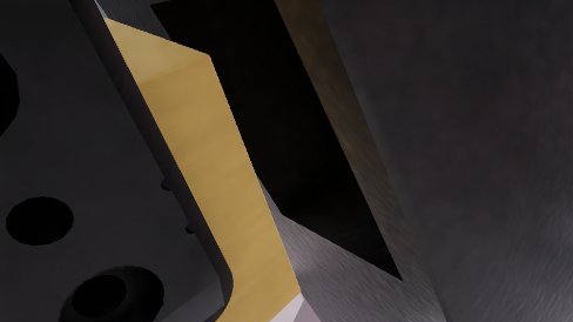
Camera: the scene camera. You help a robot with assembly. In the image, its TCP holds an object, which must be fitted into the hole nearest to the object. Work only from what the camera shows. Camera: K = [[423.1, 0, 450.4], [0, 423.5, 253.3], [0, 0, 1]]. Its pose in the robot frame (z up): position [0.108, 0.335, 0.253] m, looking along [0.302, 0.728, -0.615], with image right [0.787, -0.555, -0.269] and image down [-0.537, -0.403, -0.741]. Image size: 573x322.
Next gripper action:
Swing the object's rear end 12° away from the camera, pivoting on its leading end. Turn it 17° counterclockwise, as seen from its rear end. Move the object 4.8 mm down in the image and 5.7 mm towards the camera. Then guide it straight in.
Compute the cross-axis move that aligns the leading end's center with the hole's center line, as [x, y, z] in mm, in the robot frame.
[1.4, -6.6, -3.2]
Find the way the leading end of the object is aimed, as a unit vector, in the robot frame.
[0.92, 0.40, -0.03]
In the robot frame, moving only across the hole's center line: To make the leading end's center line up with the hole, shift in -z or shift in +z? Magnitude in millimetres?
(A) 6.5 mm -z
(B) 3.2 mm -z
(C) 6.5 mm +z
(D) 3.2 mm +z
B
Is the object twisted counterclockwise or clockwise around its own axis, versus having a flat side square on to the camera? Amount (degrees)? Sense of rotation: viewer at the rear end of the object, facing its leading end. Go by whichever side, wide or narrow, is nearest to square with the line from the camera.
Clockwise, 32°
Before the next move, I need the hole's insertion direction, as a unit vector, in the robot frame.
[0.98, 0.20, 0.00]
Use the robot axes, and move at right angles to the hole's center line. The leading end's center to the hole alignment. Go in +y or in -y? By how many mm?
-y, 6.6 mm
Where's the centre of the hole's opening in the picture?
[276, 143]
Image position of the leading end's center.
[173, 156]
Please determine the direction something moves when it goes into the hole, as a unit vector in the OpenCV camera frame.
[0.66, -0.61, 0.44]
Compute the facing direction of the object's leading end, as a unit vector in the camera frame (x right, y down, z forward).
[0.51, -0.63, 0.59]
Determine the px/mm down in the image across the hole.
7.8
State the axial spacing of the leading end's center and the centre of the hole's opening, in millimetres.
10.9 mm
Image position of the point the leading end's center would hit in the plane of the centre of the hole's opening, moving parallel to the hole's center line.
[245, 118]
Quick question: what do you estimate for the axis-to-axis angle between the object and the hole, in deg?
12°
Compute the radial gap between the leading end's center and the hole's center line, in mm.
7.4 mm
